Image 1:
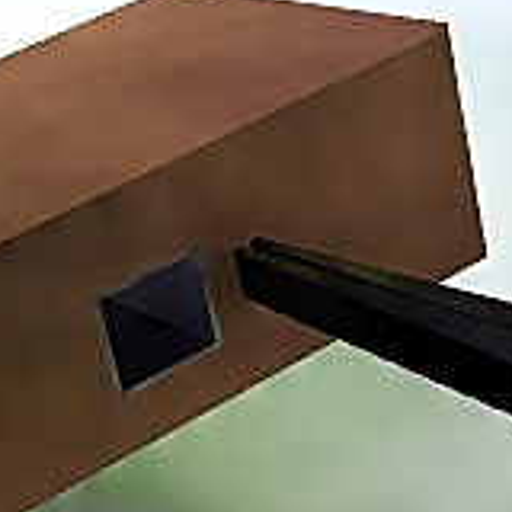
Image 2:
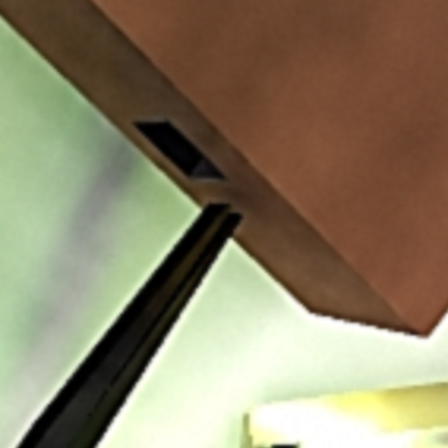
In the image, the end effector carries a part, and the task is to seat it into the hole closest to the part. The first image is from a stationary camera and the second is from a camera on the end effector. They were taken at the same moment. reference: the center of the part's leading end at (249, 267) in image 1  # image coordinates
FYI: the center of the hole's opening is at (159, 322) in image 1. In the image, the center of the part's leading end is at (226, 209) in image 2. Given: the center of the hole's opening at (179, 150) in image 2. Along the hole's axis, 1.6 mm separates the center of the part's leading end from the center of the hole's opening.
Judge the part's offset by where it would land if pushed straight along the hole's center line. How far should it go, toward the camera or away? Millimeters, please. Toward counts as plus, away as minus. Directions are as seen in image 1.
+6.1 mm

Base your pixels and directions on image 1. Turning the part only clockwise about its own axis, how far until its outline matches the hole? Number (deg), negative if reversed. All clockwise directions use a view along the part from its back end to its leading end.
0
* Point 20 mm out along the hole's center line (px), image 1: (306, 383)
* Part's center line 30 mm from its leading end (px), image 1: (502, 353)
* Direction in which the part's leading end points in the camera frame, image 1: [-0.50, -0.20, 0.84]
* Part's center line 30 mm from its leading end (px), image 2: (90, 399)
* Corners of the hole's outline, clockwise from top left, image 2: (134, 124), (168, 121), (225, 178), (188, 177)
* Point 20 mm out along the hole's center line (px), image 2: (85, 282)
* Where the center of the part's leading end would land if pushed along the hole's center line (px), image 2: (233, 198)
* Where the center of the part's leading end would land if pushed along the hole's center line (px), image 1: (238, 263)
